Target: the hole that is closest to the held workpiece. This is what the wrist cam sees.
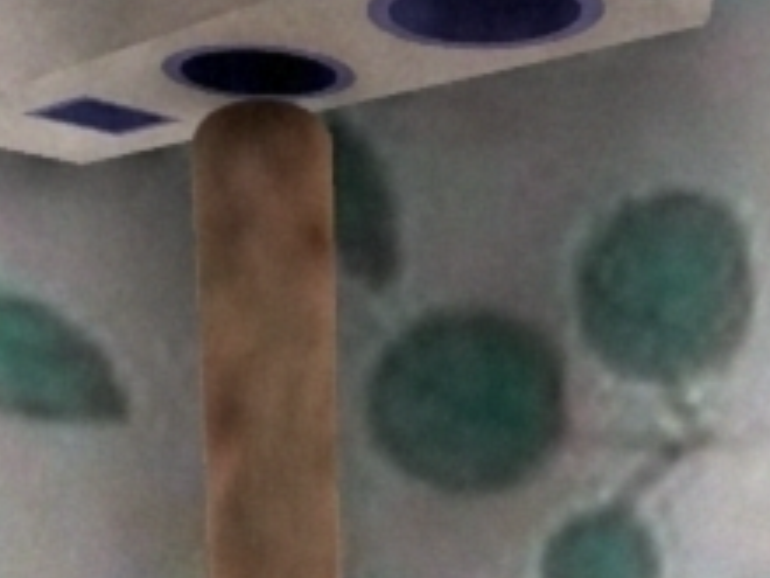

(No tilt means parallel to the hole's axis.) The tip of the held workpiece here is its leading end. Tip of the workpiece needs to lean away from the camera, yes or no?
No

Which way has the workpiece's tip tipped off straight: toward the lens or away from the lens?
Away from the lens, by 8°.

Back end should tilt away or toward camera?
away

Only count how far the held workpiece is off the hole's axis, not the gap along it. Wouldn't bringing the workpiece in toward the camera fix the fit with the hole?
Yes

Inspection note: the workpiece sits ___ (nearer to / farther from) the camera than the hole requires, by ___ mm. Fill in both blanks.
Farther from, 5.6 mm

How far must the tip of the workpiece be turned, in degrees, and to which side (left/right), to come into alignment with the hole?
3 degrees, right

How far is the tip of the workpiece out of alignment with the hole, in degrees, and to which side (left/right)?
3 degrees, left
